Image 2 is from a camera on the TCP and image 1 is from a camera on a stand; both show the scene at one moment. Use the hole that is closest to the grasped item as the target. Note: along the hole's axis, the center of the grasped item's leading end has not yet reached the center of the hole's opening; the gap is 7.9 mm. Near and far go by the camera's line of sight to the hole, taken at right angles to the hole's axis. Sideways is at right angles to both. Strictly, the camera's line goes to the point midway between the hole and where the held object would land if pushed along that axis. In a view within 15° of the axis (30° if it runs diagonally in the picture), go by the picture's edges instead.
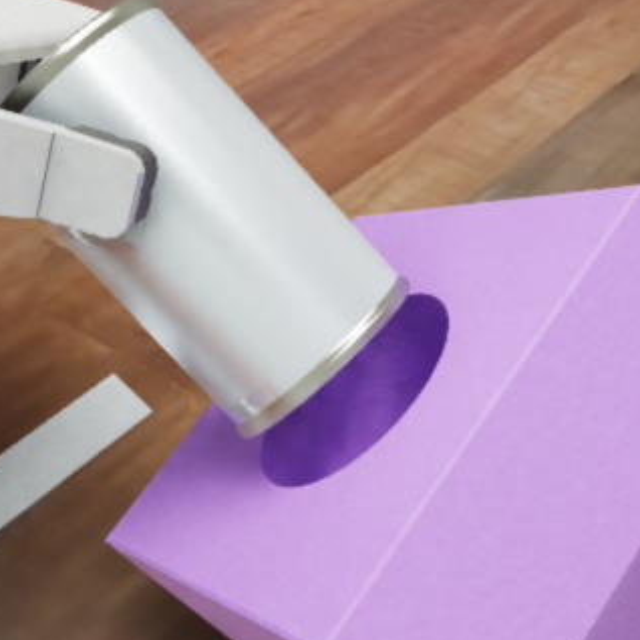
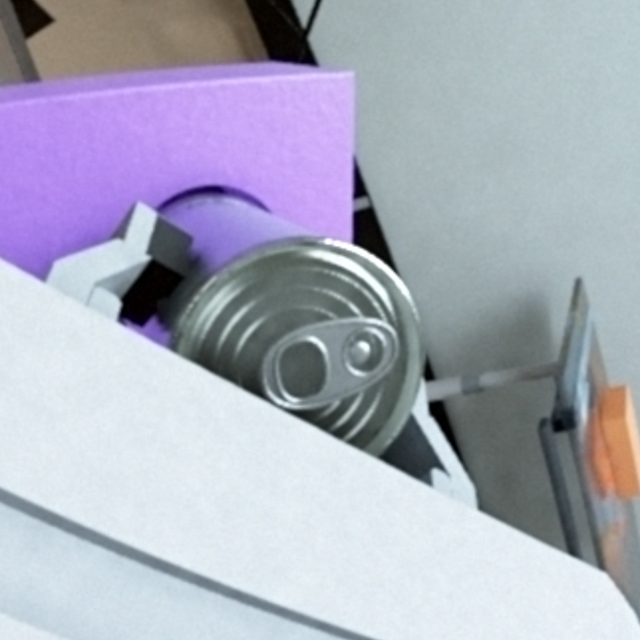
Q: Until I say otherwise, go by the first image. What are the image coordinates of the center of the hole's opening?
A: [351, 386]
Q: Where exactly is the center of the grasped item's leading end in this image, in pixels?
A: [328, 361]
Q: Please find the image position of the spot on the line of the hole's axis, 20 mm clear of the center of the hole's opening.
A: [294, 332]
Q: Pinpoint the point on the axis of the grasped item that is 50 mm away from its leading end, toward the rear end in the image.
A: [181, 202]
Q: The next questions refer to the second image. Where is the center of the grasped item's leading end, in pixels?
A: [211, 282]
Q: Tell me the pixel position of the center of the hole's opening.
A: [206, 277]
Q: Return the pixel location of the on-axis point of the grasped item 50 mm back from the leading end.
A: [252, 324]
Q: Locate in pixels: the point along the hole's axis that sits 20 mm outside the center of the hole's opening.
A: [236, 297]
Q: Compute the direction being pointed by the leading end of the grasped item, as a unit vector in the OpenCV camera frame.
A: [-0.26, -0.25, 0.93]
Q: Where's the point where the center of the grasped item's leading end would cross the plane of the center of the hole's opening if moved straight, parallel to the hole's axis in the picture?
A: [199, 274]
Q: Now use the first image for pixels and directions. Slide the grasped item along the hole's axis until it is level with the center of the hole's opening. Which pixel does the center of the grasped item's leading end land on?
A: [349, 382]
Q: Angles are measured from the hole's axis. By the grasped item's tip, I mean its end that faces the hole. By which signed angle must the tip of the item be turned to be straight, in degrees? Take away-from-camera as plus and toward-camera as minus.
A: +16°
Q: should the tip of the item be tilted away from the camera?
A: yes
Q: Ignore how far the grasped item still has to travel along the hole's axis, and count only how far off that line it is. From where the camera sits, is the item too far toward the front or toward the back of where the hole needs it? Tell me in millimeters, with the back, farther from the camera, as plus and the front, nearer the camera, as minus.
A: +2.6 mm
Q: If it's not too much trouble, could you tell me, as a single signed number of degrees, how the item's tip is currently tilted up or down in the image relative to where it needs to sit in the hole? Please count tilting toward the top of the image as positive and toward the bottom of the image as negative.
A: -3°
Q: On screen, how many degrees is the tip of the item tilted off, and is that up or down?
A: 3°, down
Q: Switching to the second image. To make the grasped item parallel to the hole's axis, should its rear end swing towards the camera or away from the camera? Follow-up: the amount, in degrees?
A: Away, 16 degrees
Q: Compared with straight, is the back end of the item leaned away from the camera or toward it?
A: Toward the camera
